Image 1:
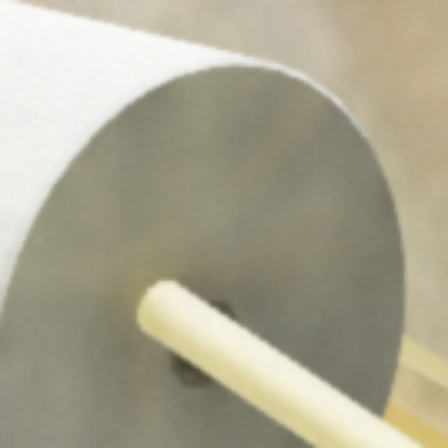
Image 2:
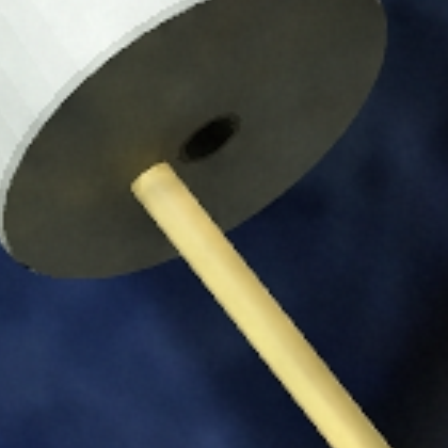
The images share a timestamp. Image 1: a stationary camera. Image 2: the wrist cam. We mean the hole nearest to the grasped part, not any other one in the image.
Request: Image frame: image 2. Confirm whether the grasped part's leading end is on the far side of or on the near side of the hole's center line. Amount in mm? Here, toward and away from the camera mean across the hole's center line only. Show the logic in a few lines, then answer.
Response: Image 2: leading end at (148, 175), hole at (209, 139)
Image 1: leading end at (157, 305), hole at (205, 344)
Let g be the gap along the axis, d the offset away from image 2's camera, and s the offset to the right in image 2
s ≈ -6.3 mm
In image 2 it looks -0.5 mm out along the axis: 0.88 g + 0.47 d + 0.02 s = -0.5
In image 1 it looks -1.6 mm across the axis (down is positive): 0.97 d - 0.25 s = -1.6
Solving: g = 1.3 mm, d = -3.3 mm
=> near side, 3.3 mm
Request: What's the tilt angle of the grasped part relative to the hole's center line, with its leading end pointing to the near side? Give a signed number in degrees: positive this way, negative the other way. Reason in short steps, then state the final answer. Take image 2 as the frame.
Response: If it were straight, the grasped part would be seen about 62° from end-on
It's seen about 77° from end-on
Its rear end leans 77 - 62 = 15° to the far side, so its leading end points to the near side
=> +15
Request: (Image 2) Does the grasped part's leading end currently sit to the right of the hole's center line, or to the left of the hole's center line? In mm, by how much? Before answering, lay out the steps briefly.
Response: Leading end at (148, 175), hole at (209, 139)
Gap along the axis ≈ 1.4 mm
Pushed straight in, it lands at (140, 164)
Its miss has a component of 71.1 px left
Scale that way ≈ 11.34 px/mm
Offset = 71.1 / 11.34 = 6.3 mm
=> left, 6.3 mm
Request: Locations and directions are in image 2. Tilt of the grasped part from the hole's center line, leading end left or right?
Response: left
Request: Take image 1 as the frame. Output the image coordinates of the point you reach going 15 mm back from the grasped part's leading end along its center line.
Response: (308, 404)
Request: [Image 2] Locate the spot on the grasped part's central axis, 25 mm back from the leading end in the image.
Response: (329, 399)
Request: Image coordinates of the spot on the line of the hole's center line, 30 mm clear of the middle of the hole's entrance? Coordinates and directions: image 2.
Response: (401, 402)
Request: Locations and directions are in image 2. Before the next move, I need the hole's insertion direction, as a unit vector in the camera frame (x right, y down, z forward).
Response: [-0.58, -0.74, 0.34]
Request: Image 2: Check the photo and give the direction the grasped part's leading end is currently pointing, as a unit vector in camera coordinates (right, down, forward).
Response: [-0.64, -0.77, 0.07]
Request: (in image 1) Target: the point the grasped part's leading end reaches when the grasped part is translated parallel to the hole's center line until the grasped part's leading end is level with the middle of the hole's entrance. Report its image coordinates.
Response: (143, 301)
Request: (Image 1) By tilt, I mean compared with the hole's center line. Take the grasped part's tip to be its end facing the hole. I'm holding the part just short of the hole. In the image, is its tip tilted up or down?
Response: Up
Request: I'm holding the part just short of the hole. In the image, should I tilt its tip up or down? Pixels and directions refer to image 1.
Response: Down
